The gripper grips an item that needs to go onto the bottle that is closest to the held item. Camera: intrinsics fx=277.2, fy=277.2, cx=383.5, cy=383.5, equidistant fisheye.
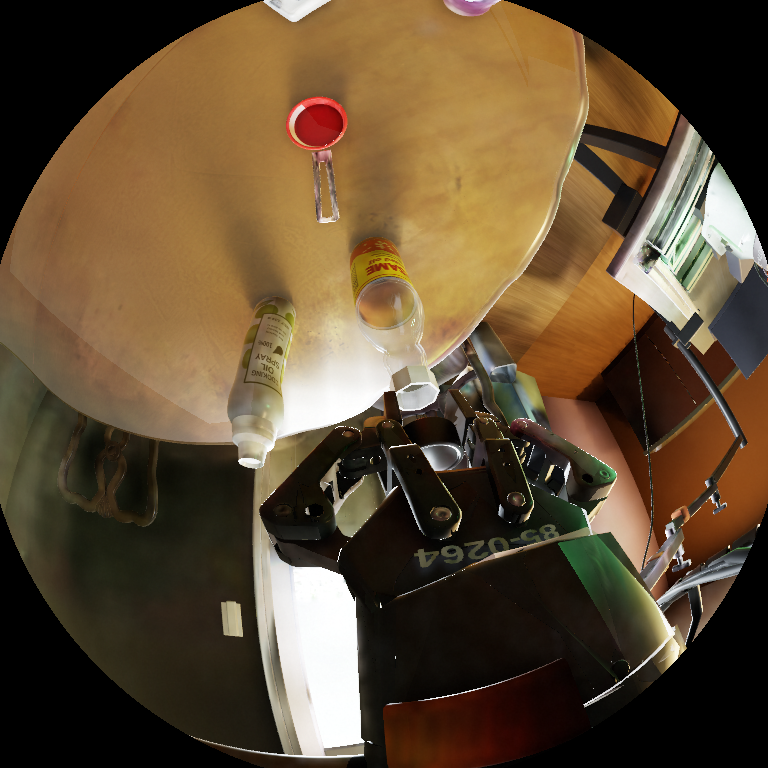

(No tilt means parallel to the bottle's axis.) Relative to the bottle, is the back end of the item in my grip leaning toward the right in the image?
No

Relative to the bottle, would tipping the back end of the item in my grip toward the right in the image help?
Yes

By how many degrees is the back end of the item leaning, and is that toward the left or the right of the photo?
2.1°, toward the left.

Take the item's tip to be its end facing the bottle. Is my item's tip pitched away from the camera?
Yes.
